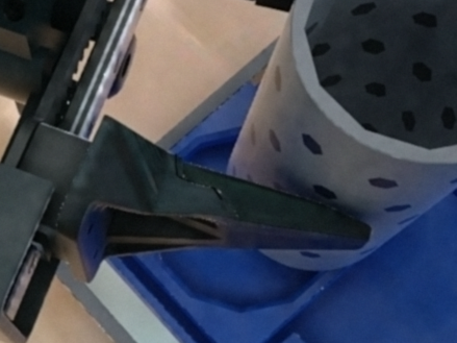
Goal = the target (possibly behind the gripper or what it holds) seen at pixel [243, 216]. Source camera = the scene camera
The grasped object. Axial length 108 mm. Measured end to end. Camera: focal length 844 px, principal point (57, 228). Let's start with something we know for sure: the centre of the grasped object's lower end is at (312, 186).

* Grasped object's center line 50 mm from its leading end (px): (352, 133)
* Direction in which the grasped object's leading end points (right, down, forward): [0.06, 0.25, 0.97]
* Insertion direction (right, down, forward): [0.19, 0.29, 0.94]
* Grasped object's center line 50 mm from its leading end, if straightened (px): (329, 128)
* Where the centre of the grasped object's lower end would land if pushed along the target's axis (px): (310, 192)

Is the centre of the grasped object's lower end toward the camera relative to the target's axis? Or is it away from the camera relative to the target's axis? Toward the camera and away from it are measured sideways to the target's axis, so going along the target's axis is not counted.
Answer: Away

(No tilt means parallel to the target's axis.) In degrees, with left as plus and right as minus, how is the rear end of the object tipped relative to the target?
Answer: -7.5°

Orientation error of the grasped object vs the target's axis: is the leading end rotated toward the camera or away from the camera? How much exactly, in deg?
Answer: Away, 0.4°
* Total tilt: 7.5°
